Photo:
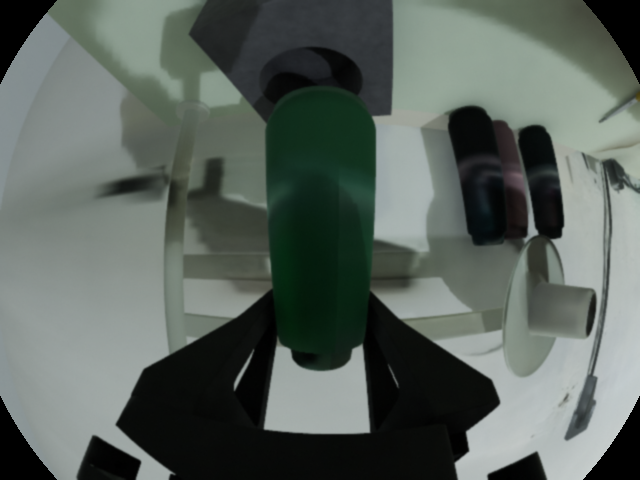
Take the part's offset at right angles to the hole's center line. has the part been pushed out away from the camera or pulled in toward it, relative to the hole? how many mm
pushed out away from the camera, 3 mm
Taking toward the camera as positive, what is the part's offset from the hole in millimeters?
-3 mm
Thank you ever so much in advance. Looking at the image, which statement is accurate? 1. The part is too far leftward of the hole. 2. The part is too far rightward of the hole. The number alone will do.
2
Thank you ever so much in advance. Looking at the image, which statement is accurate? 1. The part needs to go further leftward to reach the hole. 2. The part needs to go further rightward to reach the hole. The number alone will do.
1
